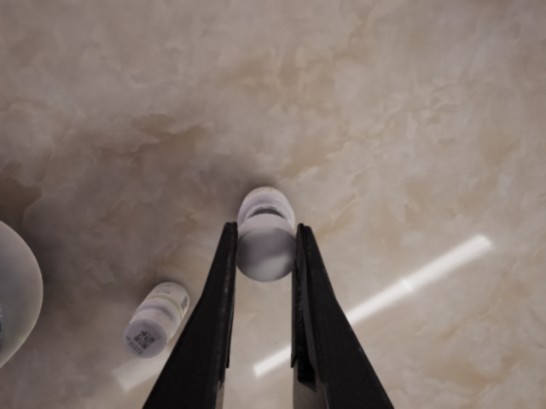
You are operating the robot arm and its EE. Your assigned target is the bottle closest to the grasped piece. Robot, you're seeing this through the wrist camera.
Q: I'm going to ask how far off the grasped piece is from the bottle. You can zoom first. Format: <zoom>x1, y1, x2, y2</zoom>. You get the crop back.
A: <zoom>220, 170, 330, 280</zoom>
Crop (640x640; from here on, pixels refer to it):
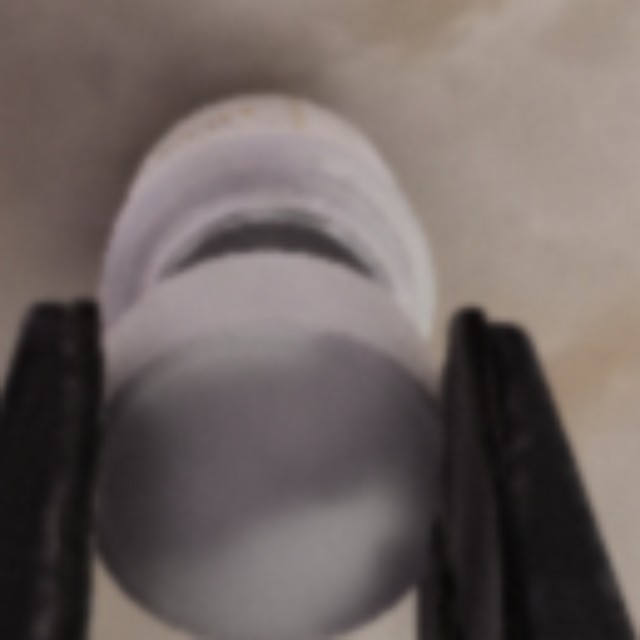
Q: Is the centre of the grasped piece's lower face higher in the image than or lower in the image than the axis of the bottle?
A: lower
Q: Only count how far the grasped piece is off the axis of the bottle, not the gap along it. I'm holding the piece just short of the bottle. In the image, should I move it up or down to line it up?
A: up
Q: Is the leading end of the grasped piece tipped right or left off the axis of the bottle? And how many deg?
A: 0.9 degrees left
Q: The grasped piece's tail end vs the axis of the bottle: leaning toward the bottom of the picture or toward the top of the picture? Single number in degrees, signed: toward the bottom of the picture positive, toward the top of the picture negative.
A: 12.9
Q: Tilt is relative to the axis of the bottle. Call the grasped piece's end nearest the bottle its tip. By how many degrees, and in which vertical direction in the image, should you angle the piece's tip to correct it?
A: 12.9° down
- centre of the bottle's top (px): (271, 338)
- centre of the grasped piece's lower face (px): (266, 412)
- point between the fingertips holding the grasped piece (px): (277, 356)
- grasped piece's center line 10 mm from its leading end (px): (270, 476)
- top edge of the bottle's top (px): (271, 205)
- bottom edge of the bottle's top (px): (272, 468)
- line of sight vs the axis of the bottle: 13.6 degrees
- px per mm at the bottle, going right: 11.0
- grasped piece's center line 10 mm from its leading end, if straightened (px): (267, 448)
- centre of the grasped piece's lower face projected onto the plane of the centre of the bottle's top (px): (263, 357)
